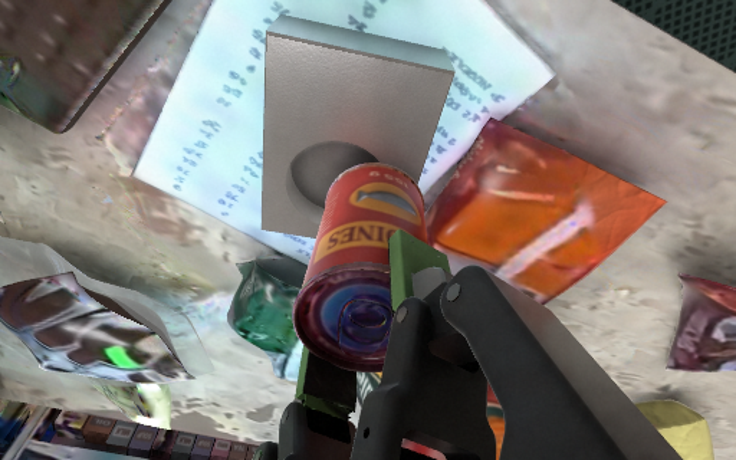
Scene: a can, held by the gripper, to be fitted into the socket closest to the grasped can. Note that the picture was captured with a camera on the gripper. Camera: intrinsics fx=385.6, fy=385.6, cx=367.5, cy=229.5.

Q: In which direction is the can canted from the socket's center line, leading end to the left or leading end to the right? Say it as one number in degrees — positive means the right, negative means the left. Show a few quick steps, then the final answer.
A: Leading end at (374, 208)
50 mm back along its center line: (369, 264)
If it were straight, that would be at (373, 274)
The difference has a component of 5.3 px to the left
At about 2.23 px/mm, that's 5.3 / 2.23 = 2.4 mm
Its tail end leans asin(2.4 / 50) = 3° that way, so its leading end points to the right
Answer: 3

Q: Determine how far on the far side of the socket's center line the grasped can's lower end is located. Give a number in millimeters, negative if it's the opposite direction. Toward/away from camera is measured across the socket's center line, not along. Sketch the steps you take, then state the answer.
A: Leading end at (374, 208), socket at (337, 188)
Gap along the axis ≈ 3.5 mm
Pushed straight in, it lands at (374, 204)
Its miss has a component of 13.4 px further from the camera
Scale that way ≈ 1.49 px/mm
Offset = 13.4 / 1.49 = 9.0 mm
Answer: 9.0

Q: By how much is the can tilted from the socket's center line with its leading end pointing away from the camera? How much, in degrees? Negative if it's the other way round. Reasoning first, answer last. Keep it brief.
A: If it were straight, the can would be seen about 37° from end-on
It's seen about 30° from end-on
Its tail end leans 37 - 30 = 7° nearer to the camera, so its leading end points further from the camera
Answer: 7
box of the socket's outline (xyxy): [285, 141, 388, 228]
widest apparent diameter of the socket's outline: 104 px
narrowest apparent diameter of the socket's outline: 86 px
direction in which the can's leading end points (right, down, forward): [0.06, -0.54, 0.84]
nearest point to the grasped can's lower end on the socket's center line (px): (336, 192)
